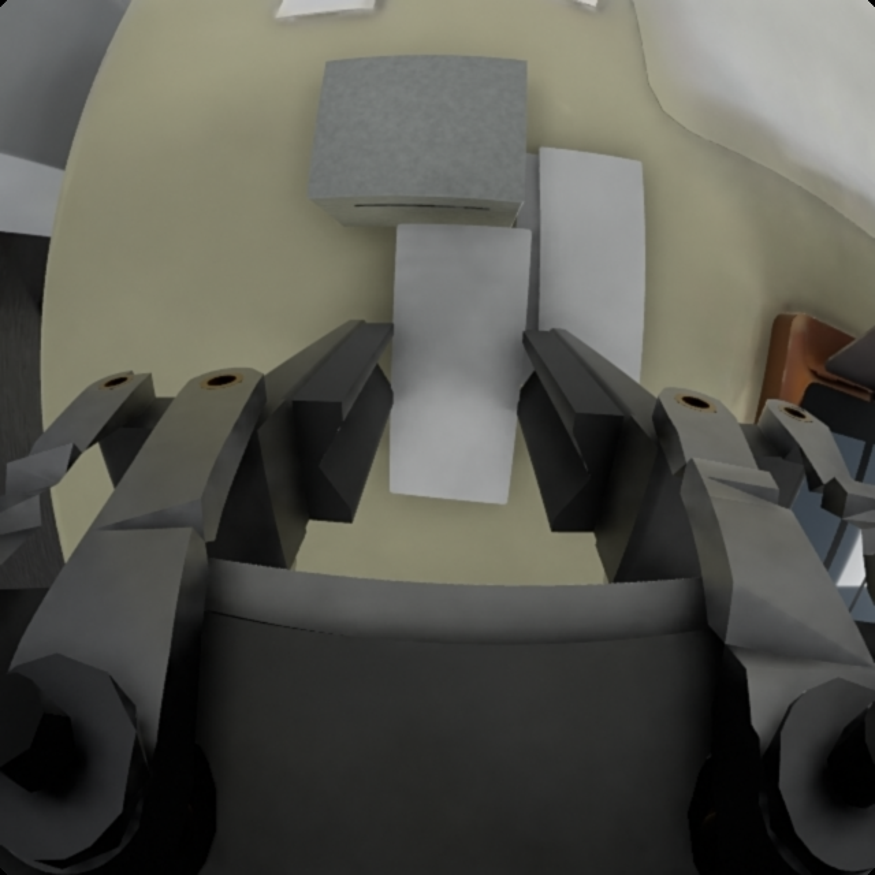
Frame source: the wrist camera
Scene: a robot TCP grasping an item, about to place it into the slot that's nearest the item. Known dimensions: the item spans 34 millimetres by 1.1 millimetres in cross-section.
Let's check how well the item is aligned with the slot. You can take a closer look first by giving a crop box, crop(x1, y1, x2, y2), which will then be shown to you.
crop(250, 100, 720, 570)
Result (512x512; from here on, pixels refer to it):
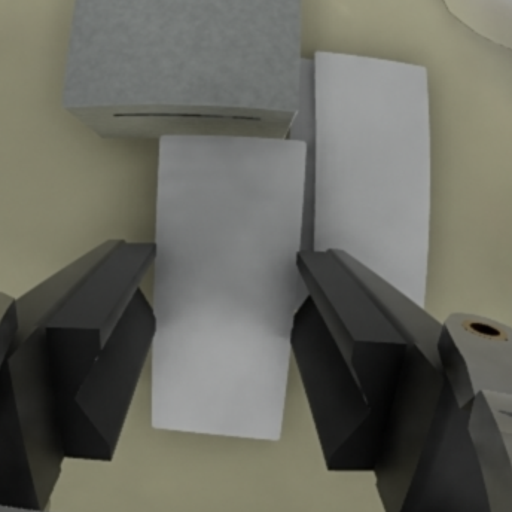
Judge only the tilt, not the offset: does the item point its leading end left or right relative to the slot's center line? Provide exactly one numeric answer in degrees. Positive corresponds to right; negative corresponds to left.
-1
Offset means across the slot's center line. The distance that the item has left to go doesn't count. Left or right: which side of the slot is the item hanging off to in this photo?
right
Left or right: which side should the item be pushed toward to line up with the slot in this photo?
left
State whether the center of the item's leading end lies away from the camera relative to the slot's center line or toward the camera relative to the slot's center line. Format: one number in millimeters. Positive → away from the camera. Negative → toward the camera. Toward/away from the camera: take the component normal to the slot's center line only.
-0.5
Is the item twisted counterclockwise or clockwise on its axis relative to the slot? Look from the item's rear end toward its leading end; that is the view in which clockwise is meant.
counterclockwise
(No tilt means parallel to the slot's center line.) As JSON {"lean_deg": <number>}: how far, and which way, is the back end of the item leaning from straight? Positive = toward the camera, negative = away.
{"lean_deg": -3}
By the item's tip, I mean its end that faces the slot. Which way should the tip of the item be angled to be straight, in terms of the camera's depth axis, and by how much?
Away from the camera, 3°
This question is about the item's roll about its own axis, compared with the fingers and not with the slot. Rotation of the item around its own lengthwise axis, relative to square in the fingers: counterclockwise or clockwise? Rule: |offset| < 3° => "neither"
counterclockwise
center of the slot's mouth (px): [185, 115]
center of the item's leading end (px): [232, 136]
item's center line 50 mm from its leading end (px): [220, 343]
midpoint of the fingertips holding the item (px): [224, 289]
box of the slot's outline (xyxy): [111, 114, 261, 120]
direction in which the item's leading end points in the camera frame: [0.05, -0.95, -0.31]
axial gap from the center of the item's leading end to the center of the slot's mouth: 4.8 mm
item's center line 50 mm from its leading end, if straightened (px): [219, 346]
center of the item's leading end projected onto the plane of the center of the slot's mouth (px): [233, 117]
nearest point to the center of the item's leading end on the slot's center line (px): [184, 134]
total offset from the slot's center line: 11.1 mm
